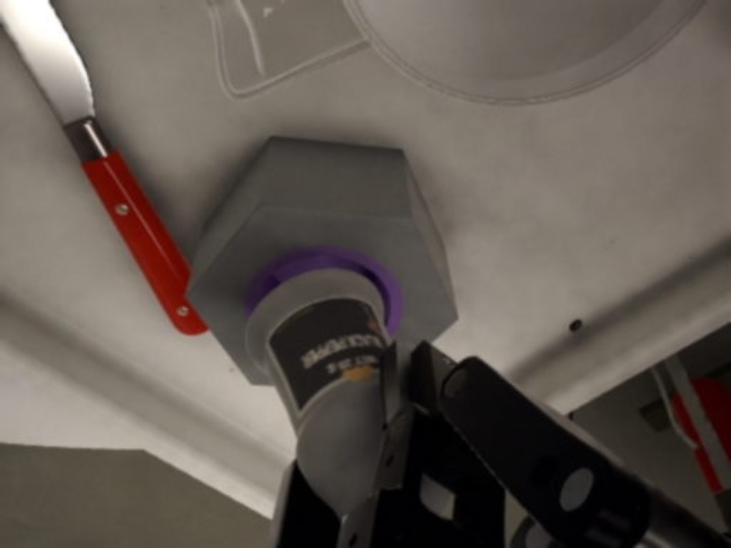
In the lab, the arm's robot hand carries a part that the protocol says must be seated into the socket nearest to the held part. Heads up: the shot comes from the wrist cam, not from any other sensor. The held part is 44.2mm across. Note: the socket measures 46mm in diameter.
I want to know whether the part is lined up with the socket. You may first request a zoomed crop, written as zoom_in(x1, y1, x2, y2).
zoom_in(110, 110, 490, 490)
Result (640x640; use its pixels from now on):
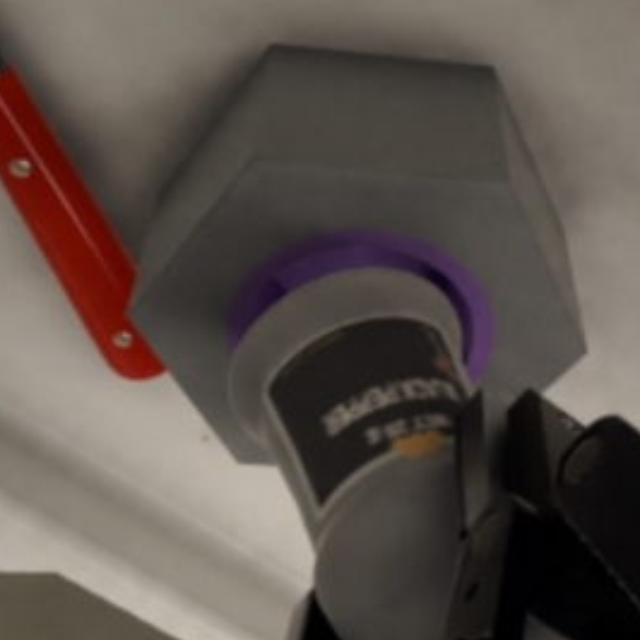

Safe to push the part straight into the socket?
Not yet. Tilt the part's back end 19 degrees left, pivoting on its leading end. Move the part 3.0 mm right and 11.5 mm away from the camera. Then guide it straight in.

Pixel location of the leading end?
[345, 360]

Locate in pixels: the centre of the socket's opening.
[361, 336]

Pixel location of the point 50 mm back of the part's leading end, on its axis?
[443, 573]

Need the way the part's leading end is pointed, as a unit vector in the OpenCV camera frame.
[-0.35, -0.61, 0.70]

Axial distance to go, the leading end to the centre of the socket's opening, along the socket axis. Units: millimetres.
19.8 mm

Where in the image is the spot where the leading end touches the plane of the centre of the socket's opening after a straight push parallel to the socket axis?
[347, 292]
